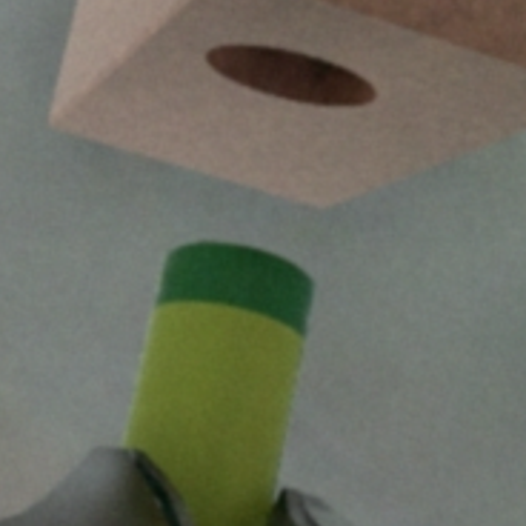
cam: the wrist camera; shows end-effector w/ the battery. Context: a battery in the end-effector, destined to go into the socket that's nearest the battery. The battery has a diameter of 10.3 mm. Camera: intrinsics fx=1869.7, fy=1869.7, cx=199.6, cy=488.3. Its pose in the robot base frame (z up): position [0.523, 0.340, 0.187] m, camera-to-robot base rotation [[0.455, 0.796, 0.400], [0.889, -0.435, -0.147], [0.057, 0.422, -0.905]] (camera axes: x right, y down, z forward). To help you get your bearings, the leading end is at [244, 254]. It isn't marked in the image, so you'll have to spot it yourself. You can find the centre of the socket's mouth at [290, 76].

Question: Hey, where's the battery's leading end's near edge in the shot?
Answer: [250, 227]
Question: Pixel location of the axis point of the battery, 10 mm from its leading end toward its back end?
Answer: [213, 398]
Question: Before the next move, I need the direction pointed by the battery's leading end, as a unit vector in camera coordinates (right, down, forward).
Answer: [0.20, -0.95, 0.22]
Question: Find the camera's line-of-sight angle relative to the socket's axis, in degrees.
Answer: 74.6
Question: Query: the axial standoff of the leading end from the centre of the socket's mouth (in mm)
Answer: 11.7
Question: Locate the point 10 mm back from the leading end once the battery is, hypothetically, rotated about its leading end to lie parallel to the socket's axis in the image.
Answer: [209, 402]
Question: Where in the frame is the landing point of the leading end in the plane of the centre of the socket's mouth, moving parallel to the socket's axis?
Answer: [285, 82]
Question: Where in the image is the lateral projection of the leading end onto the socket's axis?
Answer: [249, 250]
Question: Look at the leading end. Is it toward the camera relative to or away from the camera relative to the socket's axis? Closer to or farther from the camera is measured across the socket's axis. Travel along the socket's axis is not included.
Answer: Away
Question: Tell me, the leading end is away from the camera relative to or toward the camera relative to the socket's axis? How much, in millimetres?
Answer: 1.8 mm away
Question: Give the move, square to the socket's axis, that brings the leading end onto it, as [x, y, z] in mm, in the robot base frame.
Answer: [-0.6, 0.5, 1.6]
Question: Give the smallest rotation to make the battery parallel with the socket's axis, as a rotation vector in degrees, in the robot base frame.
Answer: [7, 7, 0]
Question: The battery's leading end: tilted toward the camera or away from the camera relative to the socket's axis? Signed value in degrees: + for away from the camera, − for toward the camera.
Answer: 9.9
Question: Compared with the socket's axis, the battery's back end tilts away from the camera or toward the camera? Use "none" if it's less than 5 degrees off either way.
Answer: Toward
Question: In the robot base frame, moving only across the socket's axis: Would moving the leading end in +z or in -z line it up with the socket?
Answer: +z
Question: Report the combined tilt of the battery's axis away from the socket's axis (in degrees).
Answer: 10.0
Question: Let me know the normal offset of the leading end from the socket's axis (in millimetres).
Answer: 1.8
